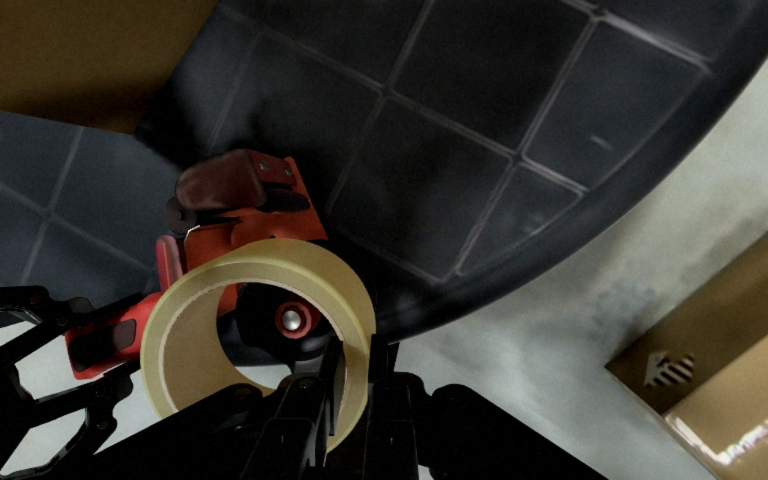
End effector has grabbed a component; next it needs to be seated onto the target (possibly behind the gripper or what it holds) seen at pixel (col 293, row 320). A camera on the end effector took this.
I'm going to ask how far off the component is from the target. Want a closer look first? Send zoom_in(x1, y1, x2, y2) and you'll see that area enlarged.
zoom_in(160, 200, 440, 480)
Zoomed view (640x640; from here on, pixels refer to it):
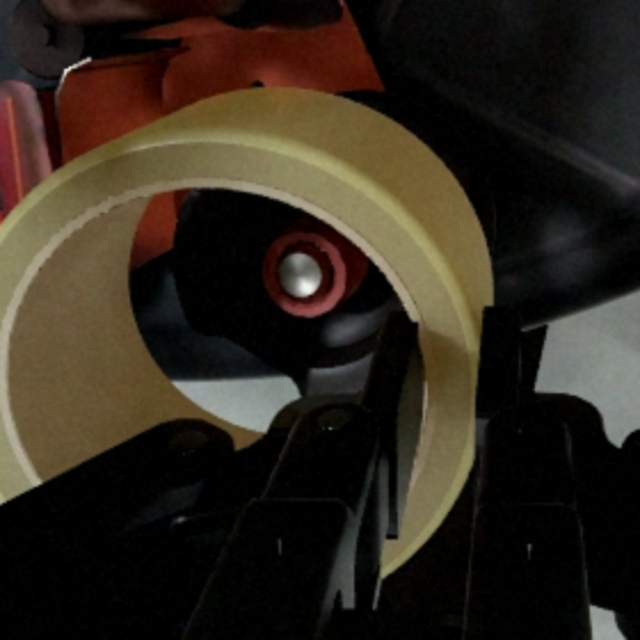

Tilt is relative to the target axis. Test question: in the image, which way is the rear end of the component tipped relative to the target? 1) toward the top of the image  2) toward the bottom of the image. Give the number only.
2

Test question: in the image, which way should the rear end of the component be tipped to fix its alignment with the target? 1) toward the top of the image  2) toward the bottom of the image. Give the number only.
1

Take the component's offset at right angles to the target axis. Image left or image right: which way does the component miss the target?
Image left

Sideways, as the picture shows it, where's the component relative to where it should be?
Too far left

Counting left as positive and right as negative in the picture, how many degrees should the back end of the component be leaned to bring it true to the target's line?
7°

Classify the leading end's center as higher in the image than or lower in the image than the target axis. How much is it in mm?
Lower, 1.1 mm

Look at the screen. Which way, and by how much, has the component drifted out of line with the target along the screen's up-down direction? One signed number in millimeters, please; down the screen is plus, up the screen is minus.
+1.1 mm

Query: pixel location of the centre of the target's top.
(304,274)

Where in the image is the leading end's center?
(288,288)

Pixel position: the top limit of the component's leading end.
(279,86)

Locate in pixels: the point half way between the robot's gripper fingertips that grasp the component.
(453,357)

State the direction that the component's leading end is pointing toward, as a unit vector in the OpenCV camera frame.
[0.01, -0.16, 0.99]

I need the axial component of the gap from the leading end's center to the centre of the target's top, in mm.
7.4 mm

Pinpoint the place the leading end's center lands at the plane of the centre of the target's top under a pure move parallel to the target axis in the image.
(299,278)

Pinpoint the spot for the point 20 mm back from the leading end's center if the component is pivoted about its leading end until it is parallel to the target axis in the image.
(252,318)

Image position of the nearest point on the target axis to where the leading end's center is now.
(293,283)
